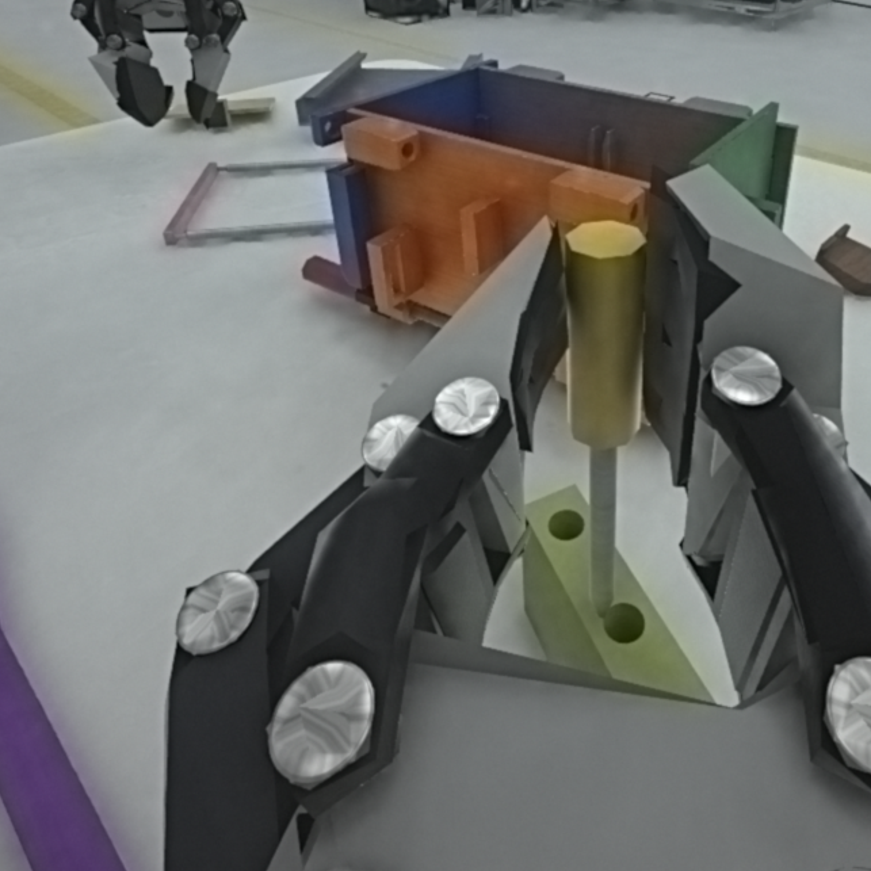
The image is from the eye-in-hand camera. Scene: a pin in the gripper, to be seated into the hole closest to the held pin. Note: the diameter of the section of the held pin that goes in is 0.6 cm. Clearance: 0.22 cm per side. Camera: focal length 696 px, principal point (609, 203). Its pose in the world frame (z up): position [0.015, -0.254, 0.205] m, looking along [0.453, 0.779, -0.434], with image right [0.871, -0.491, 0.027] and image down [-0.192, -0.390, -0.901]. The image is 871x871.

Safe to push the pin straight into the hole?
No. Move the pin 5.5 mm right. Then push it straight in.
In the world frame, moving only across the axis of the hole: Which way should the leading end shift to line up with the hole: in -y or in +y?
-y
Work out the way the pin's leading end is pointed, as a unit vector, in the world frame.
[0.01, -0.02, -1.00]
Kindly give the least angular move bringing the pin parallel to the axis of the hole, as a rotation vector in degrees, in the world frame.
[1, 0, 0]
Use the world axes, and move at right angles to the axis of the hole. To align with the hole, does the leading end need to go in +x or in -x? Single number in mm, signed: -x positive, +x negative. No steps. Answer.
-4.3
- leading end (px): (601, 614)
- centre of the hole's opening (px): (624, 622)
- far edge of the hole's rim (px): (624, 602)
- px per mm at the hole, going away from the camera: 4.0
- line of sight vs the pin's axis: 35°
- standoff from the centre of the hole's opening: 1.5 mm
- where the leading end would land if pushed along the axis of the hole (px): (601, 618)
